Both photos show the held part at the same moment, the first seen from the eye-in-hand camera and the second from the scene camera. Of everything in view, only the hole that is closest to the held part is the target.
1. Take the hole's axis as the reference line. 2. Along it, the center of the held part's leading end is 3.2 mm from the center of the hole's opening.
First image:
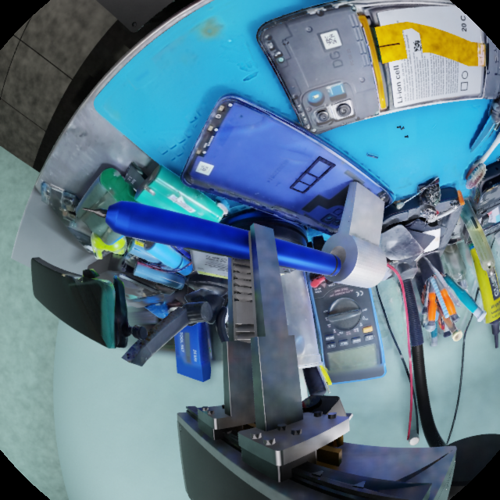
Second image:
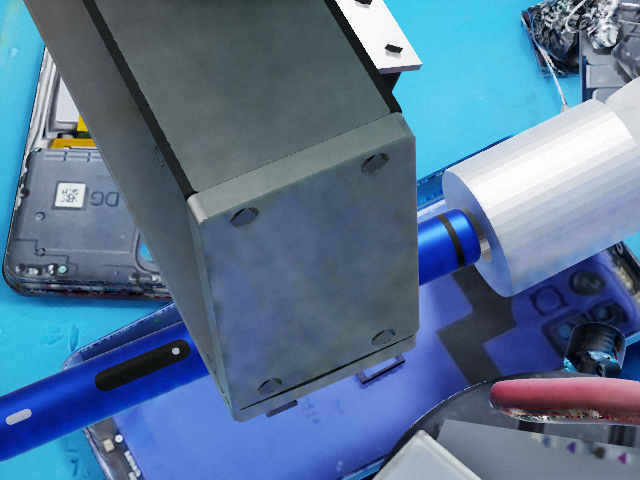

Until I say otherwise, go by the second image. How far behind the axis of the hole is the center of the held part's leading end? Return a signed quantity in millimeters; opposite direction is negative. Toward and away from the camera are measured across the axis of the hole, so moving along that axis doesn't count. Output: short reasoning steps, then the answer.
The second image: leading end at x=470, y=232, hole at x=476, y=234
The first image: leading end at x=333, y=265, hole at x=337, y=256
Let g be the gap along the axis, d the offset away from the second image's camera, and s the offset downward in the second image
s ≈ -1.0 mm
In the second image it looks 1.3 mm out along the axis: 0.97 g + 0.25 d = 1.3
In the first image it looks 7.4 mm across the axis (down is positive): -0.99 d + 0.14 s = 7.4
Solving: g = 3.3 mm, d = -7.6 mm
So: -7.6
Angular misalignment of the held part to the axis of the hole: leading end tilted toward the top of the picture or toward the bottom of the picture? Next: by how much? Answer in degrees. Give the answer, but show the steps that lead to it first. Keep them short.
Leading end at x=470, y=232
50 mm back along its center line: x=306, y=301
If it were straight, that would be at x=311, y=312
The difference has a component of 11.4 px toward the top of the picture
At about 3.67 px/mm, that's 11.4 / 3.67 = 3.1 mm
Its tail end leans asin(3.1 / 50) = 4° that way, so its leading end points toward the bottom of the picture
So: Down, 4°
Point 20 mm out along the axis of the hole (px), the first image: x=319, y=251
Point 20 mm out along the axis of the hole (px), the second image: x=414, y=265
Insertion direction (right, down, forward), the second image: [0.88, -0.43, 0.18]
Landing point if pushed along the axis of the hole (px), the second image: x=480, y=227
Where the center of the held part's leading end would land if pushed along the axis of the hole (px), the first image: x=336, y=266
